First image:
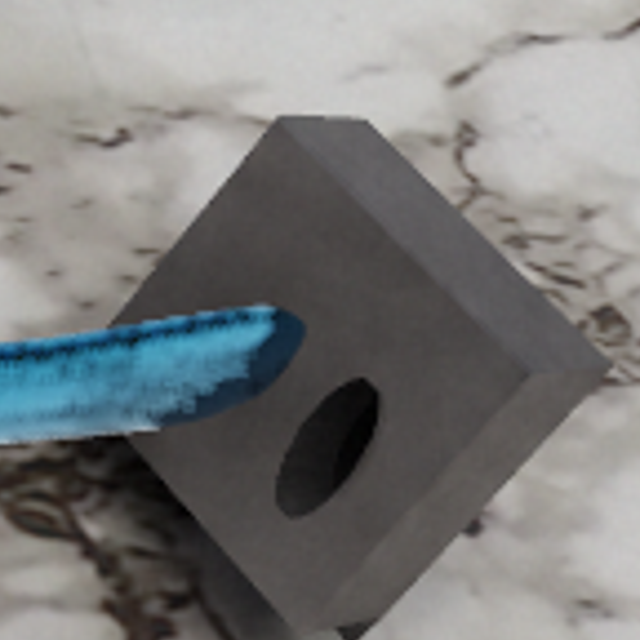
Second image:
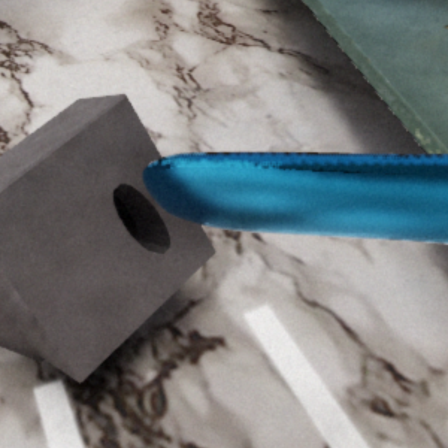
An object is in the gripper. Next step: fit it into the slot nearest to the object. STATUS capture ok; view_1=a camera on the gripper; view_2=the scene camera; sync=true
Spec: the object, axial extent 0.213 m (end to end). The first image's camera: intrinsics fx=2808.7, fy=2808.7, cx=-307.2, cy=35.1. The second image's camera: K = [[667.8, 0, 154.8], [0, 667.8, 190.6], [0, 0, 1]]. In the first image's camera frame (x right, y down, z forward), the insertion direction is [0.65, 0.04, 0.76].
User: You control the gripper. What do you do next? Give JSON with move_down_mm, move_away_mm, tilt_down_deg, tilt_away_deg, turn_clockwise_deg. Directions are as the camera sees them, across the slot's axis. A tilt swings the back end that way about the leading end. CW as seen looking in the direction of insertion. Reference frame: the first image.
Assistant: {"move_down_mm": 8.2, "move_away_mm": 5.7, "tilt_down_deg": -1, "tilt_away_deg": 0, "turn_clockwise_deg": 0}
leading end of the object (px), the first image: (287, 356)
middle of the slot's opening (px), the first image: (326, 448)
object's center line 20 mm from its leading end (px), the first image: (162, 369)
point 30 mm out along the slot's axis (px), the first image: (146, 474)
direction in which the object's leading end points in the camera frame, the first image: [0.64, 0.03, 0.76]
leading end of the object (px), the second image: (151, 189)
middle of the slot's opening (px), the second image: (142, 220)
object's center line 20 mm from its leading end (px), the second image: (249, 200)
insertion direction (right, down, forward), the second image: [-0.54, -0.07, 0.84]
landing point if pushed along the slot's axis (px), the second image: (100, 183)
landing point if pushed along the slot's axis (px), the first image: (371, 348)

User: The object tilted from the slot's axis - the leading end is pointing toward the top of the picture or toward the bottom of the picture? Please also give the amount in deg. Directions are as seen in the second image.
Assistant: 0°
